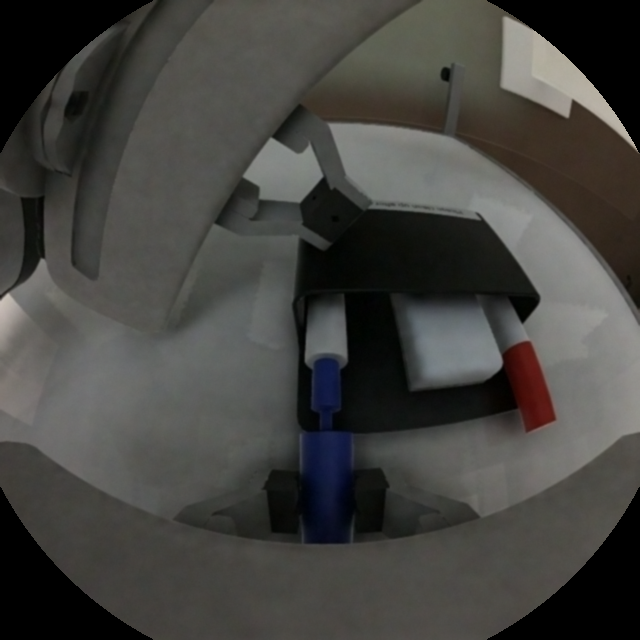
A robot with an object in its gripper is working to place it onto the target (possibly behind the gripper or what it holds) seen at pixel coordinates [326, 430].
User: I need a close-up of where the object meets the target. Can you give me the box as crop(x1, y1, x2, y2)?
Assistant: crop(280, 410, 390, 520)
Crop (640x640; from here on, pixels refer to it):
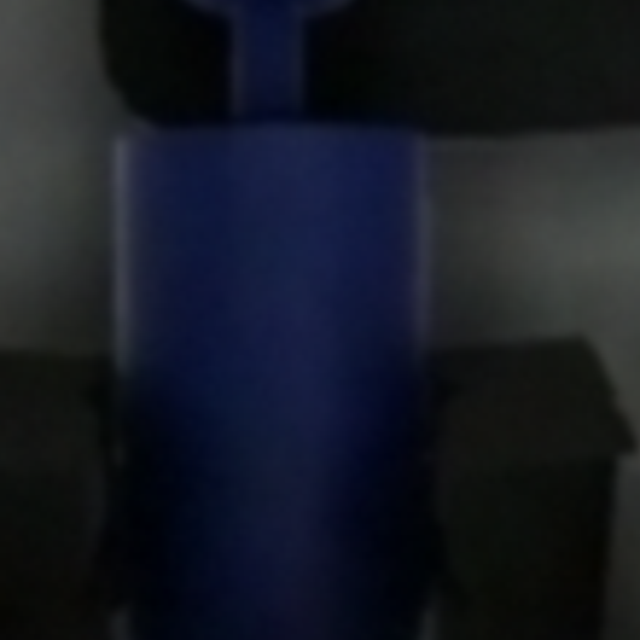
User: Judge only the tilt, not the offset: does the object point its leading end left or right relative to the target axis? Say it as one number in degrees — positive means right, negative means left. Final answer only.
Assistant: 0
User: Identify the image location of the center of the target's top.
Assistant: [267, 119]
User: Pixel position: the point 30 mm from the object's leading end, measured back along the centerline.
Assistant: [274, 610]
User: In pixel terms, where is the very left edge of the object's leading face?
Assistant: [117, 142]
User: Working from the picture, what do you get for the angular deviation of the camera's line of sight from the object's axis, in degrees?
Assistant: 84°
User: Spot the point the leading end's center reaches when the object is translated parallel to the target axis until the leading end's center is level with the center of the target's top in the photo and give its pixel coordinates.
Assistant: [270, 118]
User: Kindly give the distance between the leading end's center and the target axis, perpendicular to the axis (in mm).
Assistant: 0.3 mm
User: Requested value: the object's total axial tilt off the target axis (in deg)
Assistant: 4°
